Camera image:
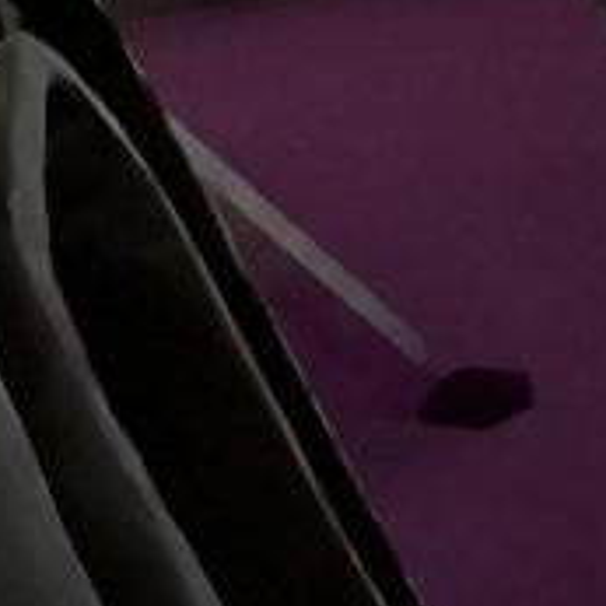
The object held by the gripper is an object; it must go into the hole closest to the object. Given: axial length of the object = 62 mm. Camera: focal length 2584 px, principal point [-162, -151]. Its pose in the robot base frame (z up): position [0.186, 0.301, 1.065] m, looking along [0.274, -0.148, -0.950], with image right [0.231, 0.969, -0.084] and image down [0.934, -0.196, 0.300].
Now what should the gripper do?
Swing the object's rear end 17.3° to the right and 37.0° away from the viewer, pivoting on its leading end. Move the object 3.4 mm to the right and 4.3 mm away from the viewer. Then push it straight in.

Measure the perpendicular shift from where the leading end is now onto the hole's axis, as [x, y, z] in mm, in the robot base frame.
[0.0, 3.5, -4.1]

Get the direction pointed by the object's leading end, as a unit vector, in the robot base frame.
[0.76, 0.32, -0.56]

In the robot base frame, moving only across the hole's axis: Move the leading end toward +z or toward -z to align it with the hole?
-z

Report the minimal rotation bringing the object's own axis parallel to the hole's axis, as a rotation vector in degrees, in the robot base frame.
[0, -35, -20]

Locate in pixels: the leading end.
[395, 382]

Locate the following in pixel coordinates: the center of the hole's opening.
[474, 397]

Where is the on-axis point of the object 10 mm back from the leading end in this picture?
[304, 302]

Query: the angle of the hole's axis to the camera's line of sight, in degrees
59.8

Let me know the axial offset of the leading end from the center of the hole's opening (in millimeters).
3.8
